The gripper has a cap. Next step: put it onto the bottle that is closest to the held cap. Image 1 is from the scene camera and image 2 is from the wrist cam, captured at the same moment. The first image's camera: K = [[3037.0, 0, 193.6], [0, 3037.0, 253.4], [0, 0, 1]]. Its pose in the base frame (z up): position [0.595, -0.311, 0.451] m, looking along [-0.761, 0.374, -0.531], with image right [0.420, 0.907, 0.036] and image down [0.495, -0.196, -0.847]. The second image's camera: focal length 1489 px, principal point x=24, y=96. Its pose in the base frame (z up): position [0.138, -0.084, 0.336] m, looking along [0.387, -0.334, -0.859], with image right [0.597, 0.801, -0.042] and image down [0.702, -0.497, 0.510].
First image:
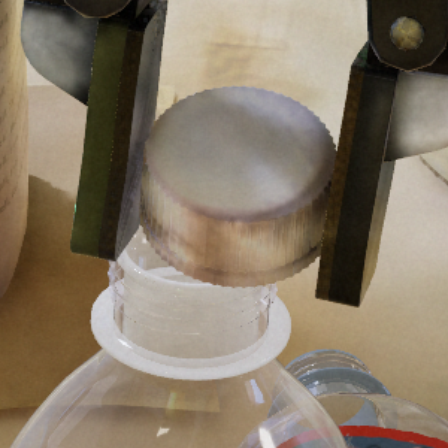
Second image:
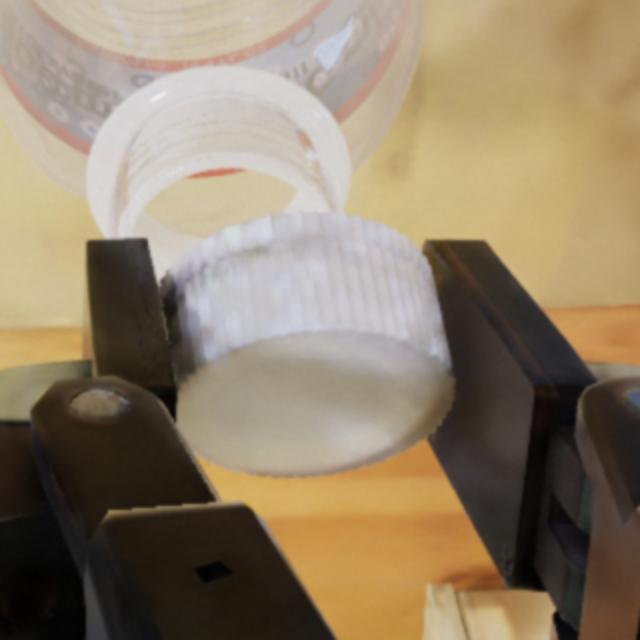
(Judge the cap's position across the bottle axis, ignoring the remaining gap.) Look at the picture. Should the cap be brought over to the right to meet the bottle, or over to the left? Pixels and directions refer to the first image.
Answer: left
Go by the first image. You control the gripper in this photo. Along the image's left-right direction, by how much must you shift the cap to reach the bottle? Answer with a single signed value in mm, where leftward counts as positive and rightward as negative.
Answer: +6.4 mm
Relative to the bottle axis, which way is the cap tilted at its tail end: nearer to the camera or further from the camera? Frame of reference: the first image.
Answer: Nearer
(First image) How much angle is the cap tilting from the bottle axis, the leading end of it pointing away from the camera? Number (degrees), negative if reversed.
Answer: 16
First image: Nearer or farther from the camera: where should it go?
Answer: farther
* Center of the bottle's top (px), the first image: x=194, y=246
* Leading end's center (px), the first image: x=236, y=216
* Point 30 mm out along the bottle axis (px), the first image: x=201, y=79
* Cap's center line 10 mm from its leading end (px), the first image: x=239, y=173
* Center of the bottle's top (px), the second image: x=226, y=249
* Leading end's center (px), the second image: x=291, y=295
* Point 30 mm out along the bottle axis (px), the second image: x=250, y=435
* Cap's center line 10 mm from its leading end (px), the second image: x=304, y=372
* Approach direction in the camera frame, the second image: [0.04, -0.51, 0.86]
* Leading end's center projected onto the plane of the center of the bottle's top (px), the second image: x=284, y=256
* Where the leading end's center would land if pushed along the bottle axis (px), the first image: x=234, y=254
